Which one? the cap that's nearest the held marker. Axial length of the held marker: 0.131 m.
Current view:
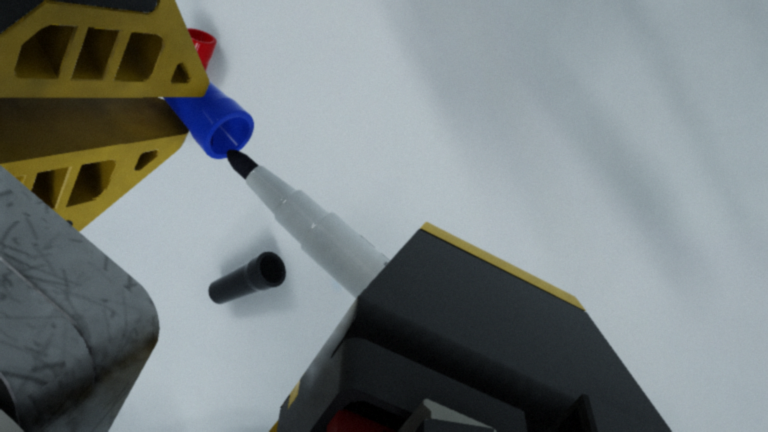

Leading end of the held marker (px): (228, 151)
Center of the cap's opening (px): (230, 136)
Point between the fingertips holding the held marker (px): (414, 297)
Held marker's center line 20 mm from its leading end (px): (289, 205)
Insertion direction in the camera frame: [-0.64, -0.63, 0.44]
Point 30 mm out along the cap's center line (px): (305, 215)
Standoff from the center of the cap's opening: 3 mm
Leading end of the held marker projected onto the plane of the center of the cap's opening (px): (221, 144)
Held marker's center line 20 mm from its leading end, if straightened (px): (277, 204)
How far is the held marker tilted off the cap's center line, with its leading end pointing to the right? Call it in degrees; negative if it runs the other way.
-5
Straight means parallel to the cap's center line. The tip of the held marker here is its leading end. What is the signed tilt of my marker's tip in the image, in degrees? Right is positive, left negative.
-5°
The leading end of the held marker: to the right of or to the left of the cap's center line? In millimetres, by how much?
3 mm left
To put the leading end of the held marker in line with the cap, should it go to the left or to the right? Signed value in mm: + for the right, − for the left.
+3
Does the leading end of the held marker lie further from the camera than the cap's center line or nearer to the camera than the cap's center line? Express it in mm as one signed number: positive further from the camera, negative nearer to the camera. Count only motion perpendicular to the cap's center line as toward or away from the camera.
0
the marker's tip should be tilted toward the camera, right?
no
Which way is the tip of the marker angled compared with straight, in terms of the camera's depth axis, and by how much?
Toward the camera, 14°
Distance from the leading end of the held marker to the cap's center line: 3 mm
